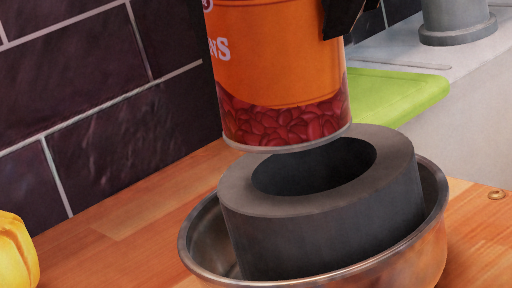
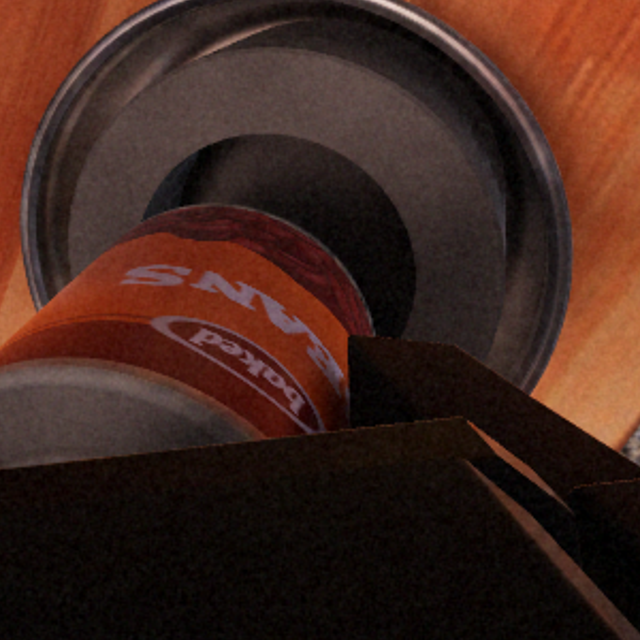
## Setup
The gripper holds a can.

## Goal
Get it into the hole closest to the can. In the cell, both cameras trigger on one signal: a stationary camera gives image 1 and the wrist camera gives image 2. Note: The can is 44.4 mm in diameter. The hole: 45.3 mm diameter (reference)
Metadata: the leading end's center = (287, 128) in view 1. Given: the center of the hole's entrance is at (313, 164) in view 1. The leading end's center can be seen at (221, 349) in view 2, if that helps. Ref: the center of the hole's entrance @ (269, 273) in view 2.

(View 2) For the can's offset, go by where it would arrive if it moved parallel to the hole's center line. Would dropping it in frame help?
No
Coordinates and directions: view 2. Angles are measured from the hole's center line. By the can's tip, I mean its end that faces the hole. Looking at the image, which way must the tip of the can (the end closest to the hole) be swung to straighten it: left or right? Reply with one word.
right
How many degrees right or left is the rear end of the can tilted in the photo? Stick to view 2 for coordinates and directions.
5° right.
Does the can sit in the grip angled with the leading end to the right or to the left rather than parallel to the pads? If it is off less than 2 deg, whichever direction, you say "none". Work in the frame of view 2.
Right
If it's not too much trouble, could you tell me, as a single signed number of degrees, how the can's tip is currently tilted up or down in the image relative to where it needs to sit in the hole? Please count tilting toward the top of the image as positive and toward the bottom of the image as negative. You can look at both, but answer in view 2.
-4°
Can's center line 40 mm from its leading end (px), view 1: (272, 14)
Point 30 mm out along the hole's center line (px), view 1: (294, 86)
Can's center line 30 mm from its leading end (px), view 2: (174, 442)
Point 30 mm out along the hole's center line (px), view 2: (217, 349)
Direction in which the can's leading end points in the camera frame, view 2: [0.25, -0.27, 0.93]
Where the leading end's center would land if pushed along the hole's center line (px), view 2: (250, 306)
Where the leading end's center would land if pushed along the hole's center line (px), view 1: (298, 173)
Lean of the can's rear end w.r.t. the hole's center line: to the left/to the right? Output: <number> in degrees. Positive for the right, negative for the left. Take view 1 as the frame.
6
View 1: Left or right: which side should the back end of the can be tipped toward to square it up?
Left
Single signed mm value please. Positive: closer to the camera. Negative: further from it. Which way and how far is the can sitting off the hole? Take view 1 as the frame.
3.9
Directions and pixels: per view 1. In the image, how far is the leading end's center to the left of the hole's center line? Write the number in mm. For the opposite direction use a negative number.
5.6
